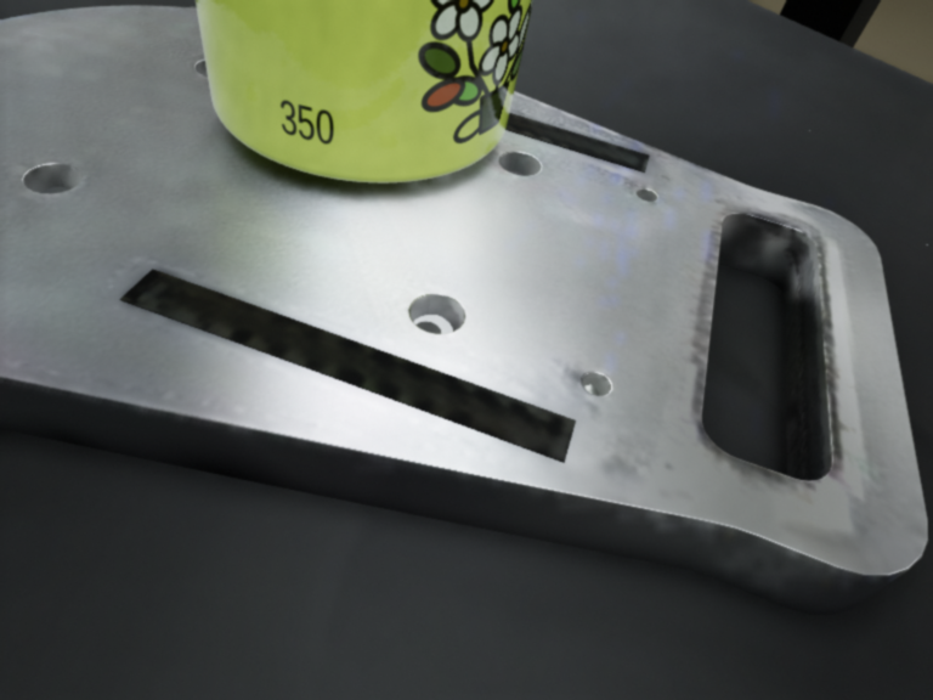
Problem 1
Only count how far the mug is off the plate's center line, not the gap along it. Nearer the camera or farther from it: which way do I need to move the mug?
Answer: Nearer the camera.
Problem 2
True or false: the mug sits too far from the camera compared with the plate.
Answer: True
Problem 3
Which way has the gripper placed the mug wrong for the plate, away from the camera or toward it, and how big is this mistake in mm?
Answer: Away from the camera, 33 mm.
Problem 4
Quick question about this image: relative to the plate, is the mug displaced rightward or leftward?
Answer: It's displaced leftward.
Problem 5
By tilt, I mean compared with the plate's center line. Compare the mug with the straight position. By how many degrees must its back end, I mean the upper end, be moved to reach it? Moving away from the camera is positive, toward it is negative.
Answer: -2°
